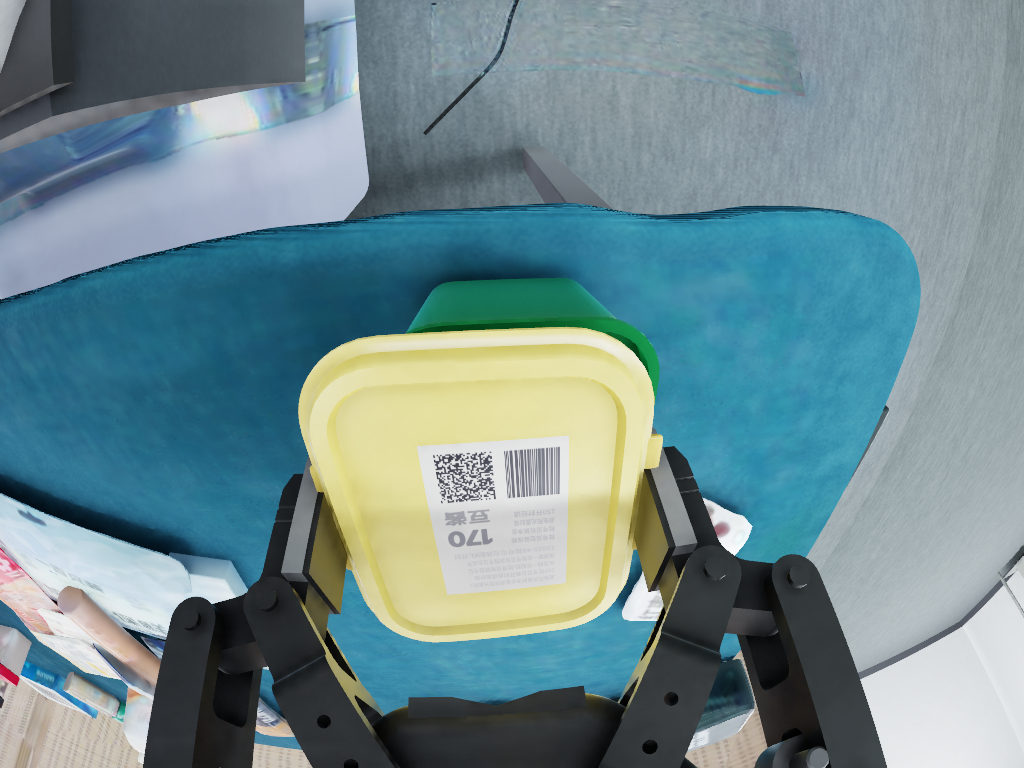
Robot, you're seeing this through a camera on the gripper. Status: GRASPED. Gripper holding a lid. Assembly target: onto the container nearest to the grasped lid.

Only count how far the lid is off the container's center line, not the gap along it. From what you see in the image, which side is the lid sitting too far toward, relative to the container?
The left

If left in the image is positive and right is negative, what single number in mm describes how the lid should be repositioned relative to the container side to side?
-10.4 mm

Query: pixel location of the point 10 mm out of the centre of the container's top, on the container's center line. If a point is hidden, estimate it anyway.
[526, 492]

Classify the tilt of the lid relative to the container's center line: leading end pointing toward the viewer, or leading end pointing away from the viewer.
away

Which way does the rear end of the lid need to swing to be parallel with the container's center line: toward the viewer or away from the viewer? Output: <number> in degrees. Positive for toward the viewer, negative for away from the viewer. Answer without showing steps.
-7

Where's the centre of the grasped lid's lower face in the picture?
[488, 519]

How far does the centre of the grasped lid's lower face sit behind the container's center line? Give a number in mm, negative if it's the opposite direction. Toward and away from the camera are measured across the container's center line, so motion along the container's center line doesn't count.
-6.6

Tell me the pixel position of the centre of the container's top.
[523, 467]

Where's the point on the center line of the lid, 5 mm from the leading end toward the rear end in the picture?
[489, 533]

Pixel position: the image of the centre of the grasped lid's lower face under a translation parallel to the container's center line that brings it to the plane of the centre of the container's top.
[485, 453]

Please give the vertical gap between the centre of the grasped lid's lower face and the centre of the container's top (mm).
23.7 mm

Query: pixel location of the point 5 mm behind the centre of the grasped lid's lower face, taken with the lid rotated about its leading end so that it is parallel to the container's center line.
[489, 535]
